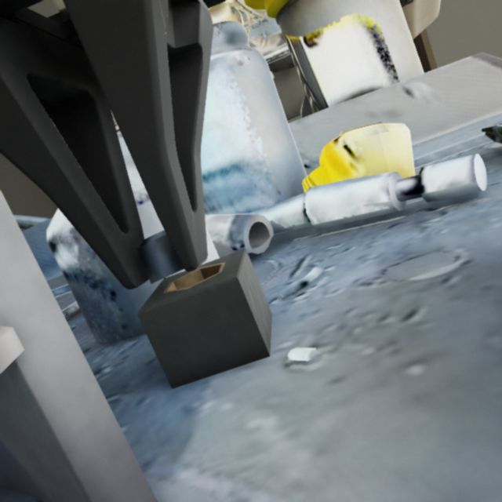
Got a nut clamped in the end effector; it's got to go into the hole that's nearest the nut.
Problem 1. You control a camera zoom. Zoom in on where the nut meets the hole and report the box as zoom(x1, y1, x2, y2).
zoom(100, 190, 260, 350)
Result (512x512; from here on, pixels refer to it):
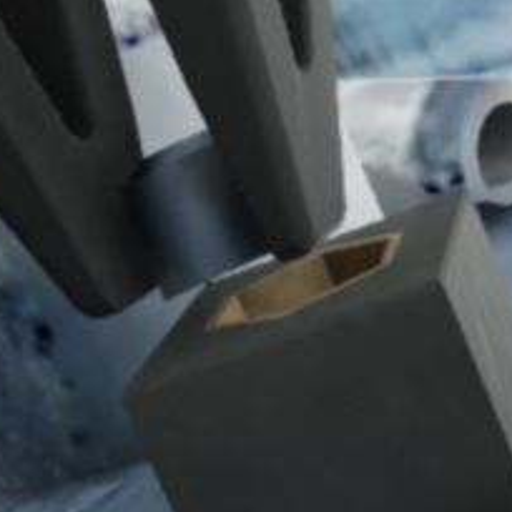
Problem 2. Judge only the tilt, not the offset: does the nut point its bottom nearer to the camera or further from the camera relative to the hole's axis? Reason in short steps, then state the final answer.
If it were straight, the nut would be seen about 79° from end-on
It's seen about 90° from end-on
Its tail end leans 90 - 79 = 11° further from the camera, so its bottom points nearer to the camera
Final answer: nearer
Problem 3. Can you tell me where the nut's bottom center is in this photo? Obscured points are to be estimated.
[249, 262]
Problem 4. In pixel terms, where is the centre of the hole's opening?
[304, 280]
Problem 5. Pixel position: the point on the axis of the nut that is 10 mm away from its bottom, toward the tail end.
[203, 164]
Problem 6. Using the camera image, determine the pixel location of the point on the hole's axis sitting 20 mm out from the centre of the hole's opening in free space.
[218, 79]
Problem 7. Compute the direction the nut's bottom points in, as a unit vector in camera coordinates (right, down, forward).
[0.42, 0.91, 0.02]
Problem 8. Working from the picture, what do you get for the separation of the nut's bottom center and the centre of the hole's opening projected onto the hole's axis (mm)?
3.1 mm
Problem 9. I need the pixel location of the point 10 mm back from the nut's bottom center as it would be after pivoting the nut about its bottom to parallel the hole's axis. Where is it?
[206, 164]
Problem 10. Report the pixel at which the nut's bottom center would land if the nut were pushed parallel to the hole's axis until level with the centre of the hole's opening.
[262, 292]
